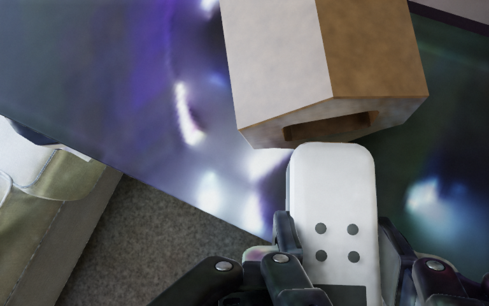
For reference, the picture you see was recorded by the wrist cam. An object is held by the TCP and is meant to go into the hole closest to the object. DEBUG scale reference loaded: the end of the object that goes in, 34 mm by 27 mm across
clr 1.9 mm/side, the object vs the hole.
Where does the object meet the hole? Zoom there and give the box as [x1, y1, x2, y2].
[189, 6, 489, 306]
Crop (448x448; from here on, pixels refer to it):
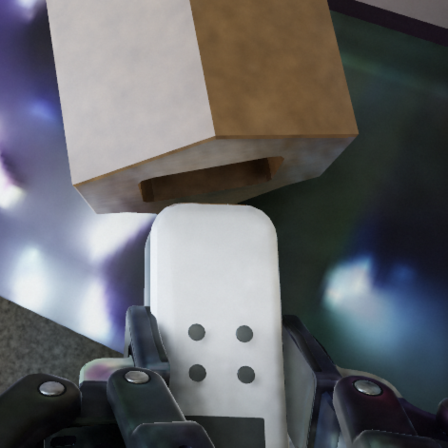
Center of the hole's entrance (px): (208, 181)
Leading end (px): (206, 214)
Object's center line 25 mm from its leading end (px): (208, 299)
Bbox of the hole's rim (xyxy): [136, 153, 287, 203]
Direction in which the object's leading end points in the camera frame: [0.03, -0.96, 0.29]
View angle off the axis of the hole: 78°
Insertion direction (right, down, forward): [-0.14, -0.97, 0.19]
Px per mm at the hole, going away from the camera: 0.8

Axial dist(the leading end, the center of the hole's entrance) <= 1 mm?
No
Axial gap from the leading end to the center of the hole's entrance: 7.2 mm
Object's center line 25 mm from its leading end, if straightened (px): (222, 299)
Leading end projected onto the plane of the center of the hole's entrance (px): (202, 190)

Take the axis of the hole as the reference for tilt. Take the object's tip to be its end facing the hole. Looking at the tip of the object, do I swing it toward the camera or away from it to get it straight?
Toward

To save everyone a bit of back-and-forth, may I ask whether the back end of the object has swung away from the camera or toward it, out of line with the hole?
Toward

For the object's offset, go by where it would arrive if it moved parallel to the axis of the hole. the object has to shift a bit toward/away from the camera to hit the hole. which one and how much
toward, 10.2 mm

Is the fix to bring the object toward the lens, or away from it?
Toward the lens, 10.2 mm.

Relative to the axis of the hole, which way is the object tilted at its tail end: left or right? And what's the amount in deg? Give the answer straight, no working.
Left, 8°

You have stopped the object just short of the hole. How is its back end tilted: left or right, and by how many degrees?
Left, 8°

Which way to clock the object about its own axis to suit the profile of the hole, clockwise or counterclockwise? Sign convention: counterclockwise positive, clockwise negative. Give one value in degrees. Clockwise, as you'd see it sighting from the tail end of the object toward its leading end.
9

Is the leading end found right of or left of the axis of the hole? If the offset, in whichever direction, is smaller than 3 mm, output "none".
none

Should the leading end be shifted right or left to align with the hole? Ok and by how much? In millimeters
Right, 2.2 mm

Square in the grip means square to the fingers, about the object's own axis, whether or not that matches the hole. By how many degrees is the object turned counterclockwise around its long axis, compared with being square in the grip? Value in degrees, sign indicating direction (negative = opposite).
0
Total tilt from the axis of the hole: 11°
